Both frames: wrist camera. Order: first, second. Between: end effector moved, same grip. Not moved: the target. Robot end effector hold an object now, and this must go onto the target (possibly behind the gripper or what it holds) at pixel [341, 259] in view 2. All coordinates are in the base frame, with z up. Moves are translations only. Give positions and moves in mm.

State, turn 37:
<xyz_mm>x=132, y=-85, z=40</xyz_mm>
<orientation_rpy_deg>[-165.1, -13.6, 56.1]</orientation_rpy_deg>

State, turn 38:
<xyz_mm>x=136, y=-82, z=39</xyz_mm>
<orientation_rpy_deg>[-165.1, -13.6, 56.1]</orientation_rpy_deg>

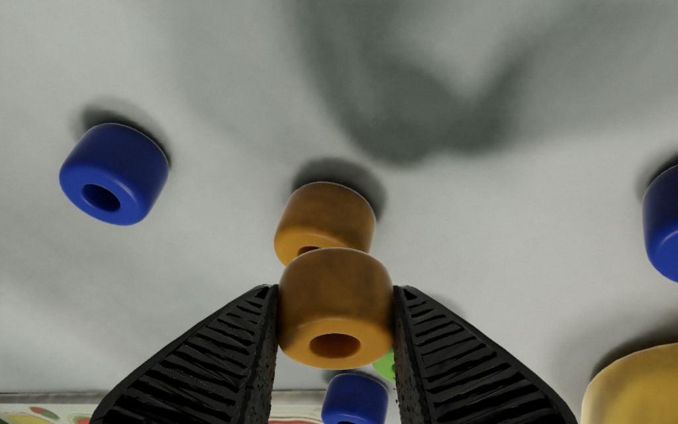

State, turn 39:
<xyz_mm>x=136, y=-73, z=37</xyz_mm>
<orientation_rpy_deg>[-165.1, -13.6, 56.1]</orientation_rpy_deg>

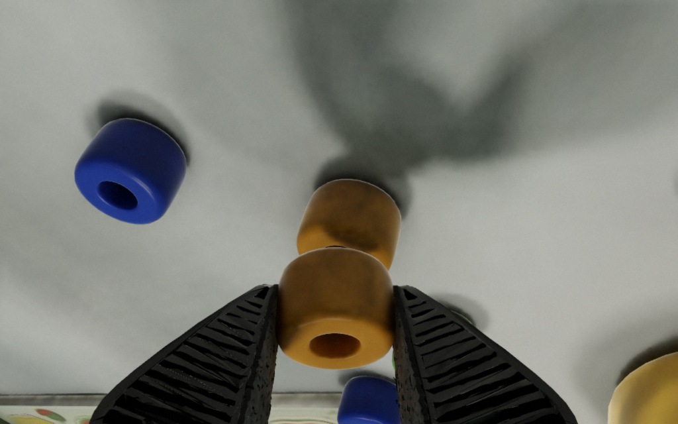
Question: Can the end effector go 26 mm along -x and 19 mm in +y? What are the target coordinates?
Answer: x=110, y=-54, z=37

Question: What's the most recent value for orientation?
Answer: [-165.1, -13.6, 56.1]

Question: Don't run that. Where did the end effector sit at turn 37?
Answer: x=132, y=-85, z=40

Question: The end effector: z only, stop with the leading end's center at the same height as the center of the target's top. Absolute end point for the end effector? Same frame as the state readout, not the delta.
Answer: x=136, y=-73, z=23
